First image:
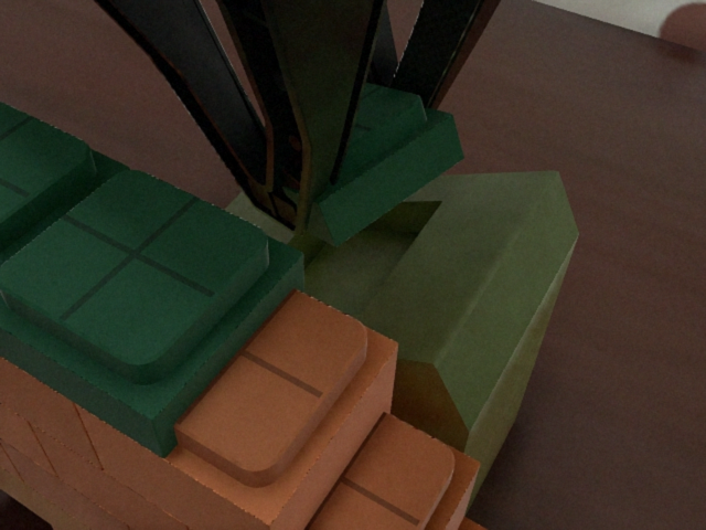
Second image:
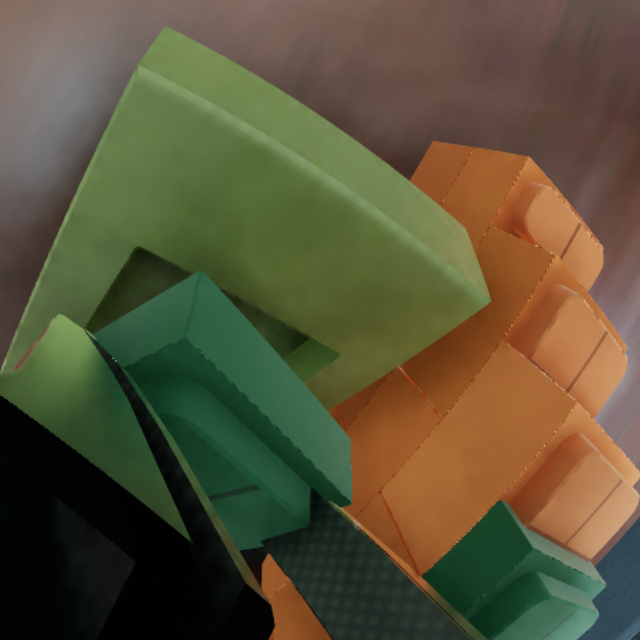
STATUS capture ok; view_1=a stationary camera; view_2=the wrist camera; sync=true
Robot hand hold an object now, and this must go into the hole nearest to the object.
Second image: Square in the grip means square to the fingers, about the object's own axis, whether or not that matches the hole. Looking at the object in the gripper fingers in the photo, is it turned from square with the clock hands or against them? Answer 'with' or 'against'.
with

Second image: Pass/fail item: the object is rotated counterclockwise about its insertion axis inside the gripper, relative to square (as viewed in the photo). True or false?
False

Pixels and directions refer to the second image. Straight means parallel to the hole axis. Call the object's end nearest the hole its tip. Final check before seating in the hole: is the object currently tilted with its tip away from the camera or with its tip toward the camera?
It is tilted with its tip 6° away from the camera.

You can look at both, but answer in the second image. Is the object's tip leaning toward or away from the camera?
It's leaning away from the camera.

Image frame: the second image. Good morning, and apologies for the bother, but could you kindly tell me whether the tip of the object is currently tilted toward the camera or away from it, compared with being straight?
Away

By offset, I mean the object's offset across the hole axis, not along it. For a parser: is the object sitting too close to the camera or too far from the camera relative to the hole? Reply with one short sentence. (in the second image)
It is too close to the camera.

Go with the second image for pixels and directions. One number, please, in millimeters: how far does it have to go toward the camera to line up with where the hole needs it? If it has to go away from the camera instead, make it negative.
-11 mm

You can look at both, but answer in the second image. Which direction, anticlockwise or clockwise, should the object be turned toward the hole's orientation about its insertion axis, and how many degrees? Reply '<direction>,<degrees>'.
anticlockwise,20

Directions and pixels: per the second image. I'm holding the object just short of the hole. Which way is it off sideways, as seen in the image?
Right.

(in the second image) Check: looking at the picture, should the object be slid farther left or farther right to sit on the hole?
Farther left
